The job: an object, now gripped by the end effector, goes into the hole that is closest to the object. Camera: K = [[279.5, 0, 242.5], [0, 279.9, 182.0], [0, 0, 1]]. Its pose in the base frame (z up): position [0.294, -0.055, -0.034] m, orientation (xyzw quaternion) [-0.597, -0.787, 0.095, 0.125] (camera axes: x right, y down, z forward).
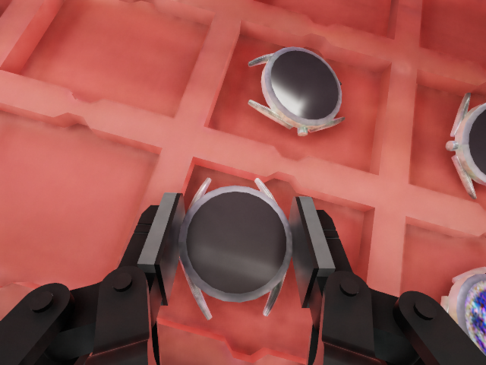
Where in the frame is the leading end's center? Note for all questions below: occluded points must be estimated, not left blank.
(234, 243)
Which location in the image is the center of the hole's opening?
(266, 257)
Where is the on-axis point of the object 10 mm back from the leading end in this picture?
(237, 239)
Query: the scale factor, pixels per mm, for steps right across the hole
2.2
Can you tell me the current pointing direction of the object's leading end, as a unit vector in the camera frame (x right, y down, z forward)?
[-0.13, 0.34, 0.93]
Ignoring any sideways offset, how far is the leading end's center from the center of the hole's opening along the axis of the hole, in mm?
Can't tell exactly from nearly end-on: probably 0 to 9 mm. A side view would help.
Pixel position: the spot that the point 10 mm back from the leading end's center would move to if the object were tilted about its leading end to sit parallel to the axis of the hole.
(236, 240)
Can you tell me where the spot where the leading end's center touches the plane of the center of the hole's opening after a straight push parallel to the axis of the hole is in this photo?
(234, 243)
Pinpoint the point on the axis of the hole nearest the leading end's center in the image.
(268, 257)
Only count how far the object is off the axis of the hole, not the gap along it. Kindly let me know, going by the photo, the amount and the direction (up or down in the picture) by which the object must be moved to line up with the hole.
Down, 5.8 mm
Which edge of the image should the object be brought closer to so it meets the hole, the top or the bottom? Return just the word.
bottom
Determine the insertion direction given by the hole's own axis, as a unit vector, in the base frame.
[0.00, 0.00, -1.00]
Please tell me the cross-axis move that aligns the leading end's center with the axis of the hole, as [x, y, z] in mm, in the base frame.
[1.8, 15.4, 0.0]
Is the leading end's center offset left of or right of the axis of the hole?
left
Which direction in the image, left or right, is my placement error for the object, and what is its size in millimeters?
Left, 14.4 mm
